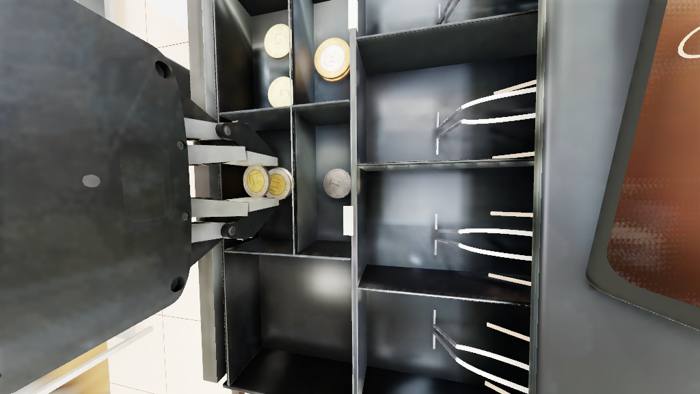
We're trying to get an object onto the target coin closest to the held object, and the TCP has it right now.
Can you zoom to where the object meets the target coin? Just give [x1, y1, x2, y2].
[210, 120, 310, 220]
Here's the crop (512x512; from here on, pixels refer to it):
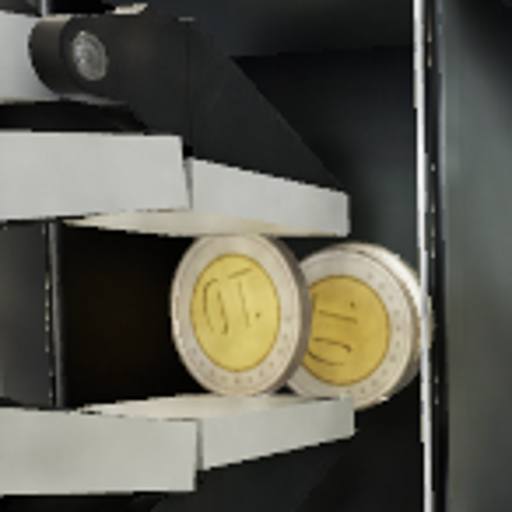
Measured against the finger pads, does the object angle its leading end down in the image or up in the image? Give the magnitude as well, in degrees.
Can't tell exactly from this view: somewhere between 9° up and 54° down. I'd look again from closer, or from another side.
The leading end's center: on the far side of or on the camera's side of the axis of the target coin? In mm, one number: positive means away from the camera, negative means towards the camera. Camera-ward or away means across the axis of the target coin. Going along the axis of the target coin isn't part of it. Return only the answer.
+9
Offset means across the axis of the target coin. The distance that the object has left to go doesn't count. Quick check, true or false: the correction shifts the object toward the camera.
True
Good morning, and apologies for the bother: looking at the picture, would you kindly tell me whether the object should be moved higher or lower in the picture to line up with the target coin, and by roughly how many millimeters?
Lower, by 2 mm
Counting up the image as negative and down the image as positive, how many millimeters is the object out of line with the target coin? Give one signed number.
-2 mm
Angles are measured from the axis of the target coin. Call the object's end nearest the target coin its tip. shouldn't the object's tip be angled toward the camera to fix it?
no
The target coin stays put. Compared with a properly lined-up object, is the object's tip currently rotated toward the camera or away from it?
The tip is rotated 10° toward the camera.
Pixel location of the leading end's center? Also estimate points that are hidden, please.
(244, 312)
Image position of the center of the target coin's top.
(339, 330)
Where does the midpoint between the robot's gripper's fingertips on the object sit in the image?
(266, 315)
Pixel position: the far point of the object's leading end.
(179, 310)
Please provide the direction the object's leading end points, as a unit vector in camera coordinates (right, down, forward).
[0.38, -0.07, 0.92]
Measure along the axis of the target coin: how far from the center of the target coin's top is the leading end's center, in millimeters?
12 mm
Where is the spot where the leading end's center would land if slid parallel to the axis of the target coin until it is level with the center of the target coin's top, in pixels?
(290, 314)
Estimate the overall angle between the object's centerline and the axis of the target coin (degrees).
10°
